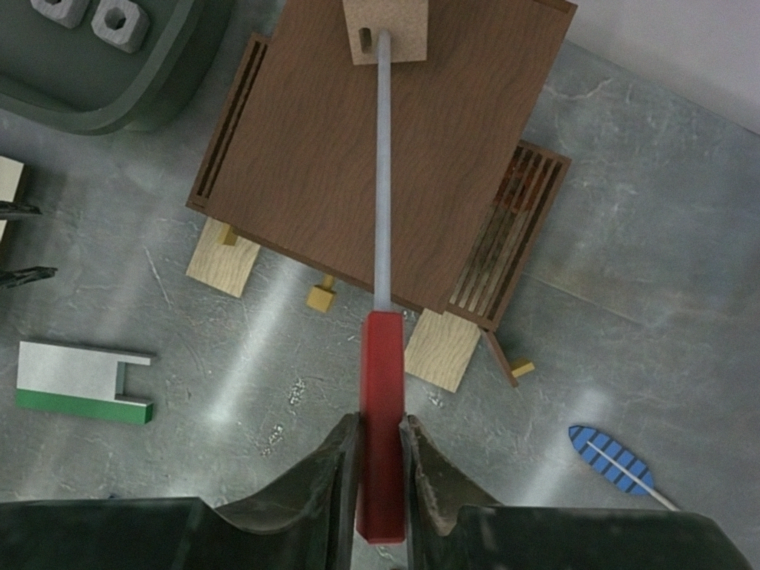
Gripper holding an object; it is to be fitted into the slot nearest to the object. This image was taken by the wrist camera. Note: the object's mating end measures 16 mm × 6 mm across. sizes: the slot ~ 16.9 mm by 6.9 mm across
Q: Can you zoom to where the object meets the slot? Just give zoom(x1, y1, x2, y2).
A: zoom(340, 0, 460, 120)
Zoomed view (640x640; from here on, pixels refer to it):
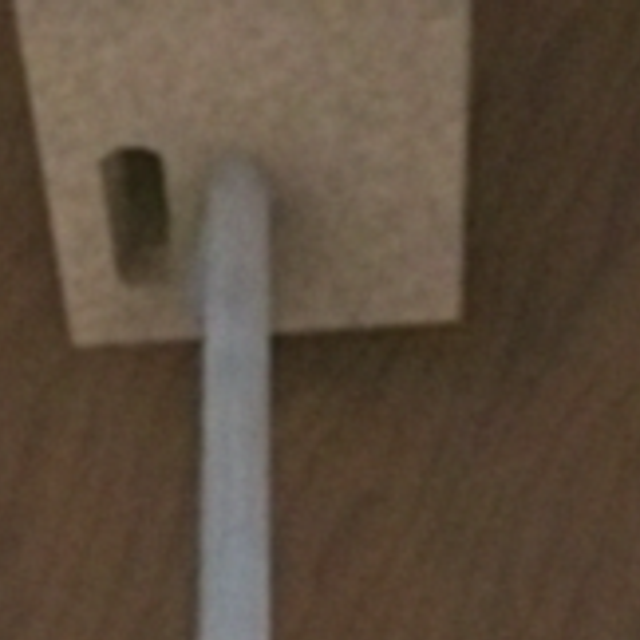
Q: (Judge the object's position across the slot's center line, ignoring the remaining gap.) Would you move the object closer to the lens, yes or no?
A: No
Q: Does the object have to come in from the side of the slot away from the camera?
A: No
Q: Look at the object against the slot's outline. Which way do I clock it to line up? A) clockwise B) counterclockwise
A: B
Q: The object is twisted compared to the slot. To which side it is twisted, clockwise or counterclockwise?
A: Clockwise
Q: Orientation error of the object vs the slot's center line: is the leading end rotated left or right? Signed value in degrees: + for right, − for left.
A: 0.6
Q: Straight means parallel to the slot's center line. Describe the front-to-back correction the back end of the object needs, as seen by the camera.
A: Leaning away from the camera
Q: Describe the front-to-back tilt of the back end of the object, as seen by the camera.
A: Leaning toward the camera
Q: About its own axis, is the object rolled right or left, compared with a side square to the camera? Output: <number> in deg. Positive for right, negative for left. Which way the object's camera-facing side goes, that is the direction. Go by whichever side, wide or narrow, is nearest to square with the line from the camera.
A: 12.0
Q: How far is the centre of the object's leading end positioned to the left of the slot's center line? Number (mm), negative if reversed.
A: -9.7
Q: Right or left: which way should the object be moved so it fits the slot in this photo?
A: left
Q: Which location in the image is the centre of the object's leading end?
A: (227, 232)
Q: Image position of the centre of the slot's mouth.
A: (138, 218)
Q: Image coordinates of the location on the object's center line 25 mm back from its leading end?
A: (225, 392)
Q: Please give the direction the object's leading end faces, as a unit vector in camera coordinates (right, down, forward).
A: [0.01, -0.91, 0.41]
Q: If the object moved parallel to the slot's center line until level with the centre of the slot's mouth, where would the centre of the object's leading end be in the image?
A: (227, 211)
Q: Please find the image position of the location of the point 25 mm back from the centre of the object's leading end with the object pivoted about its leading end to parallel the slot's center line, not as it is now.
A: (227, 412)
